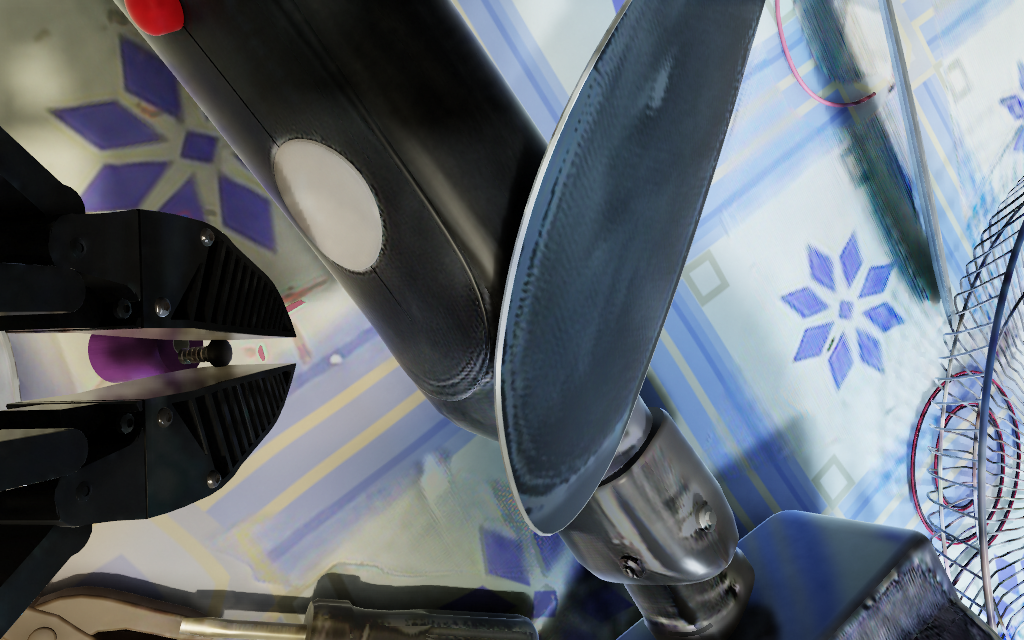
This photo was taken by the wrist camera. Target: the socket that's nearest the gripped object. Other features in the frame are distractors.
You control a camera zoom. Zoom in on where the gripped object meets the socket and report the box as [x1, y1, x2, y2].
[120, 290, 270, 440]
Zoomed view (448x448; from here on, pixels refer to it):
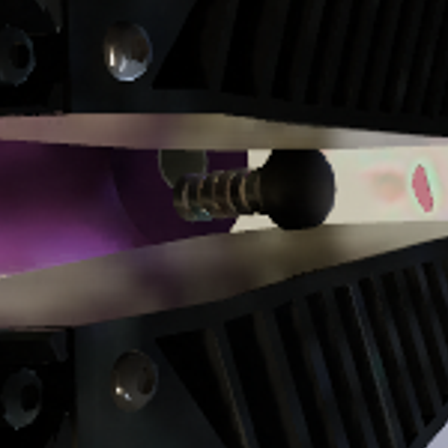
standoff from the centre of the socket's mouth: 4.6 mm
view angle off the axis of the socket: 50 degrees
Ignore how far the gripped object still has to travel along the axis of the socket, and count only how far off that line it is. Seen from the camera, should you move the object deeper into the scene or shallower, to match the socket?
Deeper
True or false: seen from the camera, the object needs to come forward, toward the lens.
False
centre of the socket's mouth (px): (183, 159)
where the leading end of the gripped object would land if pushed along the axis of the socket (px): (132, 203)
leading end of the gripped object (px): (173, 199)
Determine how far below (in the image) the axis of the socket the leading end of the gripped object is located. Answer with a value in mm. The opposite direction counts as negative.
3.7
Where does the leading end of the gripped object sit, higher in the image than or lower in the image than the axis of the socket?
lower
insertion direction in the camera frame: [-0.97, 0.11, 0.22]
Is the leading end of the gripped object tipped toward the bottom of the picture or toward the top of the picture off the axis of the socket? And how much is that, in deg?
1 degree up
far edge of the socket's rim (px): (205, 157)
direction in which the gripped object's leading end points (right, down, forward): [-0.96, 0.09, 0.28]
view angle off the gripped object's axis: 47 degrees
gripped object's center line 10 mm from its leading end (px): (261, 190)
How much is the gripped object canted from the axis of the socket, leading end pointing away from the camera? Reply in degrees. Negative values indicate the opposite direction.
3
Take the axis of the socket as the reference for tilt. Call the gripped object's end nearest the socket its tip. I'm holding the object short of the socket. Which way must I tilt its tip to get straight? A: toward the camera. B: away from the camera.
A
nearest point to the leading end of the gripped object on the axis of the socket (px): (223, 154)
